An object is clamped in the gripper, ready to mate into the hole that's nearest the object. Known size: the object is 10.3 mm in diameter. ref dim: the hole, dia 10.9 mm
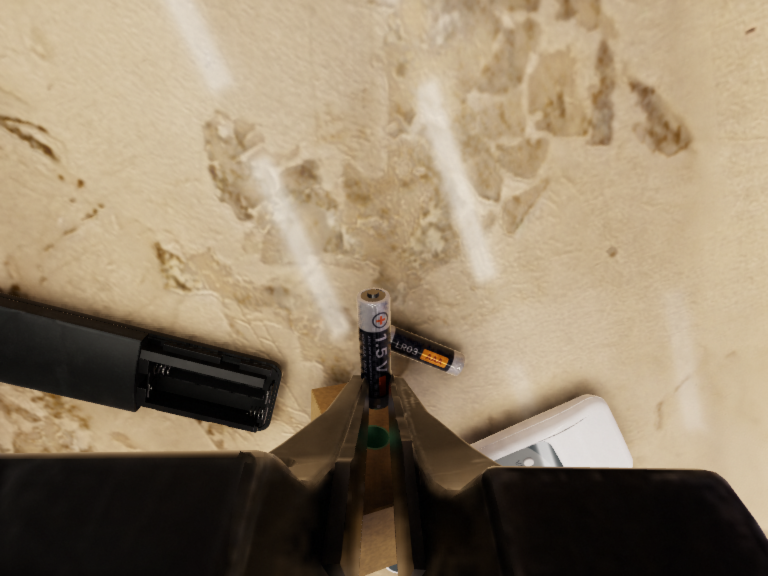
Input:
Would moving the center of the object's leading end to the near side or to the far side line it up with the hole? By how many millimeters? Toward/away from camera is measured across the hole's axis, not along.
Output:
0.5 mm to the near side
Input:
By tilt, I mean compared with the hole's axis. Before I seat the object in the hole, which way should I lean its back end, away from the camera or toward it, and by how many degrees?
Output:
Away from the camera, by 7 degrees.
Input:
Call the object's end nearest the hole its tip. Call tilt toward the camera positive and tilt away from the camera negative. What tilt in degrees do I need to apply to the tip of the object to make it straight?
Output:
+7°
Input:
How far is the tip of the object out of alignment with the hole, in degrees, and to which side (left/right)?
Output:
6 degrees, right
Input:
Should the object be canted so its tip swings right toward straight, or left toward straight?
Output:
Left
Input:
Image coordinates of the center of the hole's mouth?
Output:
(373, 436)
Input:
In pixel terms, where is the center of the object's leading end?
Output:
(376, 399)
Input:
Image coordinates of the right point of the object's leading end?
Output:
(391, 399)
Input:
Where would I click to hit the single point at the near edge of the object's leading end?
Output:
(376, 410)
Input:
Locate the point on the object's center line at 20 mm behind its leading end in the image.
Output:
(375, 355)
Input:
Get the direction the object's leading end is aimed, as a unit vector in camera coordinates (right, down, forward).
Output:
[0.02, 0.87, 0.50]
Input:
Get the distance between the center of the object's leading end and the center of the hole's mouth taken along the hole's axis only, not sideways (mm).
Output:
16.6
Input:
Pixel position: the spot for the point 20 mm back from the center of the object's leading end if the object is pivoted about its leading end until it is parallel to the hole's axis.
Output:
(381, 350)
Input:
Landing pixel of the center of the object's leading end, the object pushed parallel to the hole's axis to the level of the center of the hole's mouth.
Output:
(373, 435)
